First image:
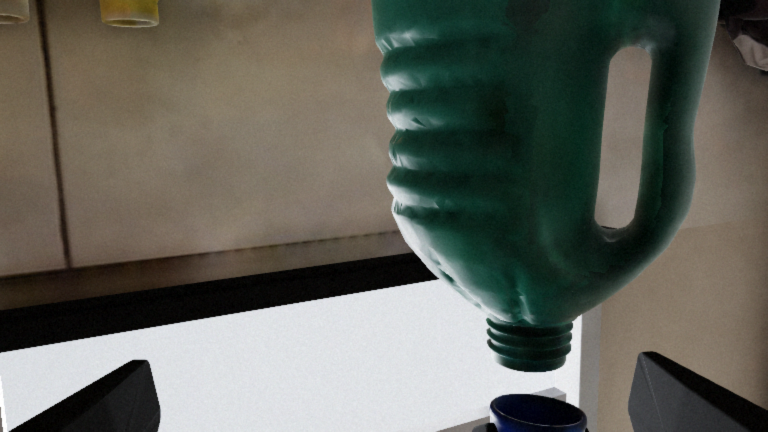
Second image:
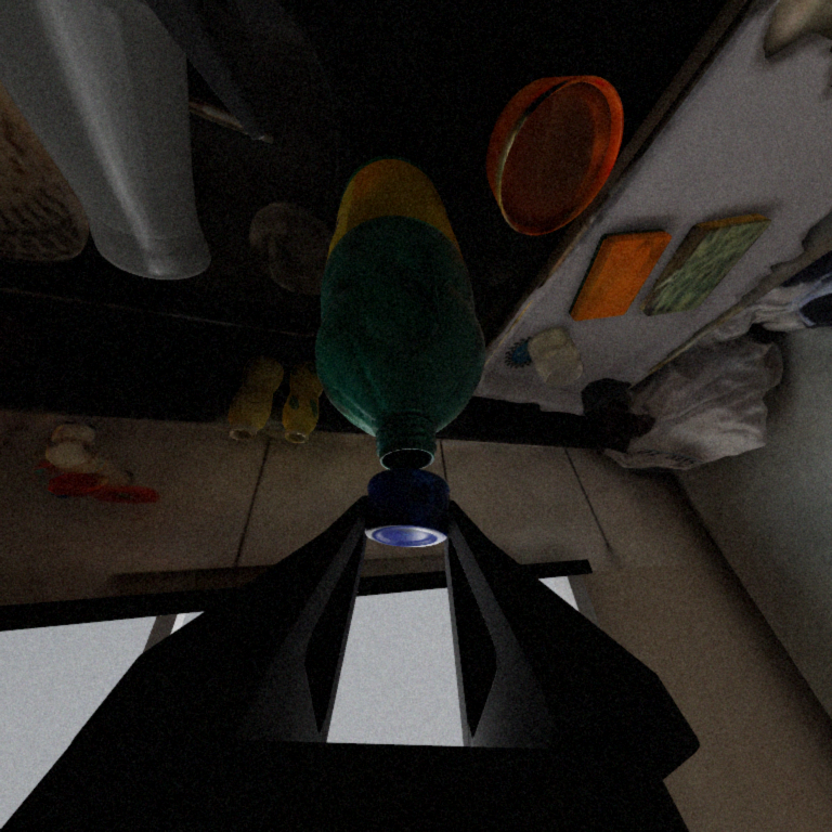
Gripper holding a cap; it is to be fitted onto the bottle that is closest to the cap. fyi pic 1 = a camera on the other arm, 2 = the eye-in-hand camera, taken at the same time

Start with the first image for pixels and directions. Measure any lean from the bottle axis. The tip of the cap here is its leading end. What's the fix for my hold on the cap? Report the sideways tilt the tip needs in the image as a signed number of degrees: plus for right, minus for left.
-3.0°
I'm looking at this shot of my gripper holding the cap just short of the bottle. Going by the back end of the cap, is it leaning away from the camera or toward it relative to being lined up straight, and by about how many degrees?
Toward the camera, 7.6°
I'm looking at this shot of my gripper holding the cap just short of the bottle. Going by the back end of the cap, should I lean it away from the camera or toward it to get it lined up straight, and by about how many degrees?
Away from the camera, 7.6°
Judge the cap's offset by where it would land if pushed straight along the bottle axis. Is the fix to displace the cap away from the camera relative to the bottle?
Yes
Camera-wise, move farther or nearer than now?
Farther
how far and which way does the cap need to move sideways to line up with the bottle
4 mm left
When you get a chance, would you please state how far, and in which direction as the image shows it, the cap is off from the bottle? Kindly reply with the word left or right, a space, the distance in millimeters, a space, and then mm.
right 4 mm
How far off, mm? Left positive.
-4 mm
